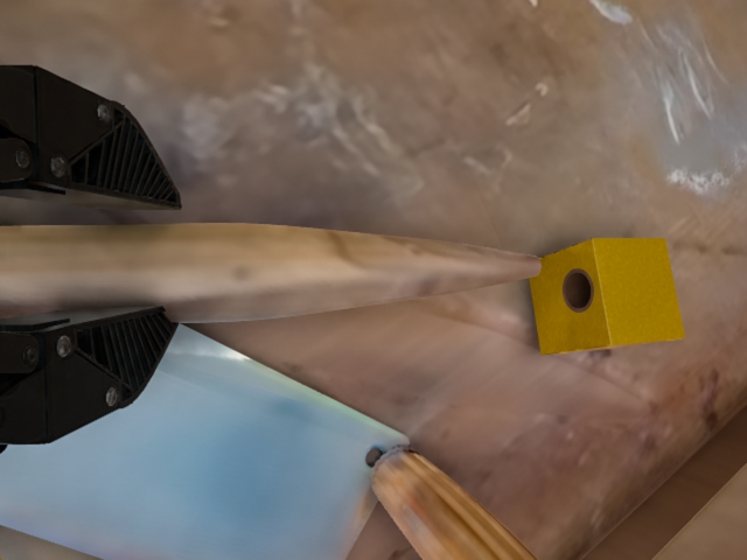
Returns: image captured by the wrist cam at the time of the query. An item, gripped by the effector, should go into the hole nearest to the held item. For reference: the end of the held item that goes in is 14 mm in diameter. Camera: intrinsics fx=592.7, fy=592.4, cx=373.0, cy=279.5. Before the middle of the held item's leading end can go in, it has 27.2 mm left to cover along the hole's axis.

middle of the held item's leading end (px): [538, 266]
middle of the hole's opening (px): [577, 290]
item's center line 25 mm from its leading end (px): [486, 267]
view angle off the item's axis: 52°
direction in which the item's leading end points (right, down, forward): [0.93, -0.02, 0.38]
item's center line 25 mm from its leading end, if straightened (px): [487, 267]
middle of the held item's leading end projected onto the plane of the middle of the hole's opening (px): [589, 264]
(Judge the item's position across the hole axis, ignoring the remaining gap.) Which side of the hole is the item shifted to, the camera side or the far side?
The camera side, 7.6 mm.
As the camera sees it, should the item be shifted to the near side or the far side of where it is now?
the far side
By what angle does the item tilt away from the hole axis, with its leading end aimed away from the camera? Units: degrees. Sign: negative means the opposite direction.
-1
